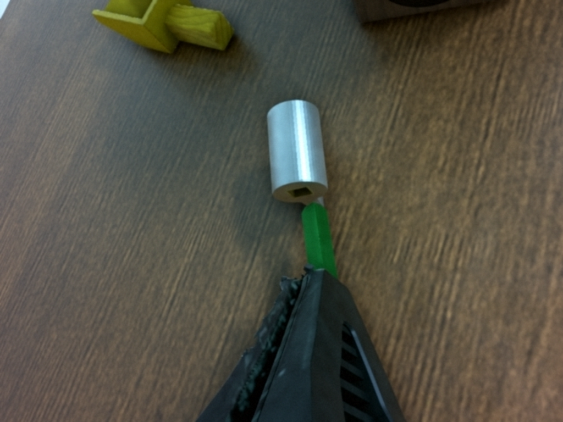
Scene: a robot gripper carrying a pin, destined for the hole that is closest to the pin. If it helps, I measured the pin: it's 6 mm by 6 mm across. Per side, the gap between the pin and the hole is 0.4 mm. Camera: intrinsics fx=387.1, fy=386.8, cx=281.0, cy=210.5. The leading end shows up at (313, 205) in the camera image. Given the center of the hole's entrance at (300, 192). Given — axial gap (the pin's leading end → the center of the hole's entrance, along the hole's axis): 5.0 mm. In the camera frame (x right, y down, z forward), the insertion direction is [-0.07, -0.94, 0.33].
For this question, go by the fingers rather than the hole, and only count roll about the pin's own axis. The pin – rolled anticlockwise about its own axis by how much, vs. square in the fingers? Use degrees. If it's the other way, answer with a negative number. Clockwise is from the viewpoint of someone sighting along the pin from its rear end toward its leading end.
12
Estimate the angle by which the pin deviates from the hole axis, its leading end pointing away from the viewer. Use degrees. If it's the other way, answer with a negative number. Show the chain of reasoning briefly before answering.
If it were straight, the pin would be seen about 70° from end-on
It's seen about 60° from end-on
Its rear end leans 70 - 60 = 10° toward the viewer, so its leading end points away from the viewer
Answer: 10
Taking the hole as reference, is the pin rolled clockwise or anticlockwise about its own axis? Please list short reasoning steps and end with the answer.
Across its leading end, its midline runs from (307, 208) to (318, 201)
Matched to the hole, that would run from (305, 207) to (320, 203)
So it's rolled about 28° anticlockwise
Answer: anticlockwise
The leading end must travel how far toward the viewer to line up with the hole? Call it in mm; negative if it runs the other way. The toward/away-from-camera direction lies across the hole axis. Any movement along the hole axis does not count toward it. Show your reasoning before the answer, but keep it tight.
Leading end at (313, 205), hole at (300, 192)
Gap along the axis ≈ 5.0 mm
Pushed straight in, it lands at (311, 191)
Its miss has a component of 0.2 px toward the viewer
Scale that way ≈ 1.15 px/mm
Offset = 0.2 / 1.15 = 0.2 mm
Answer: -0.2
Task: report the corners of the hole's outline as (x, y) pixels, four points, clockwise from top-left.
(286, 191), (306, 186), (313, 193), (294, 197)
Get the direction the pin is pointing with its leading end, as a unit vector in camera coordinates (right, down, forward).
[-0.08, -0.86, 0.50]
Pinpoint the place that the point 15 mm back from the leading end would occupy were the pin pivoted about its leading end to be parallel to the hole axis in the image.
(317, 250)
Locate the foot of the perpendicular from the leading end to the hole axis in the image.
(301, 206)
